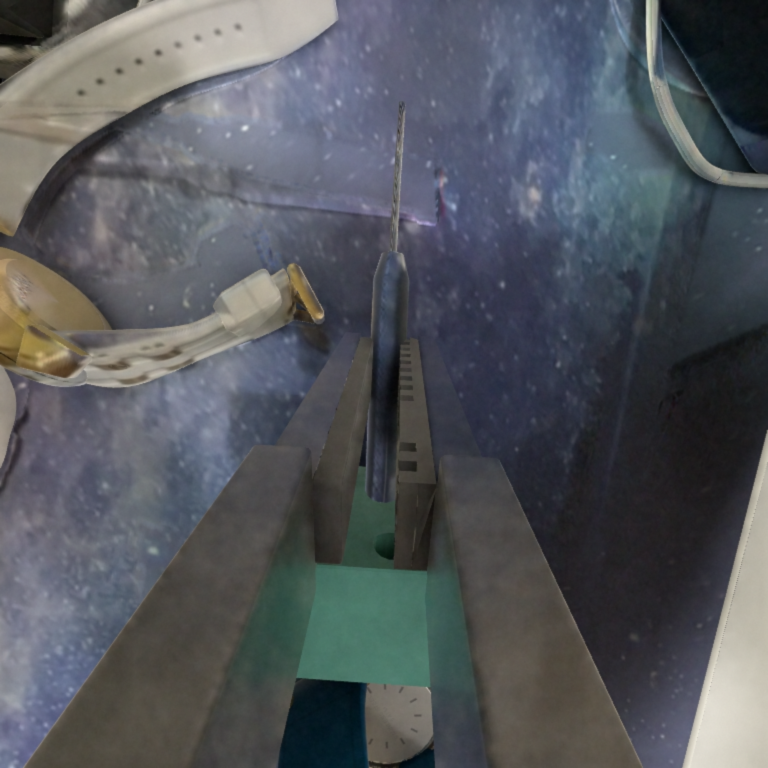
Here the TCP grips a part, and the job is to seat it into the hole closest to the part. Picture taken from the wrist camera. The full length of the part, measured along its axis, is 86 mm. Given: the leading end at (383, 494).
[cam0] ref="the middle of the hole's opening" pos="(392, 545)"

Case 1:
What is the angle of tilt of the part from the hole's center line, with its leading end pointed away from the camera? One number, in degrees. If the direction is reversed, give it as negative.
+1
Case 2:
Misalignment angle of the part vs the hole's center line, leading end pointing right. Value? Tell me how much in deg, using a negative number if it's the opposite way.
+1
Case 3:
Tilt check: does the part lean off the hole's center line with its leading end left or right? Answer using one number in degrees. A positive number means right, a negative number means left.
+1
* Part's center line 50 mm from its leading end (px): (392, 273)
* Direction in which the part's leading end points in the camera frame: [-0.04, 0.99, 0.11]
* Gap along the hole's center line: 1.20 cm
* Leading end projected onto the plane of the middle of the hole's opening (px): (380, 544)
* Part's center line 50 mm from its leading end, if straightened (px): (395, 274)
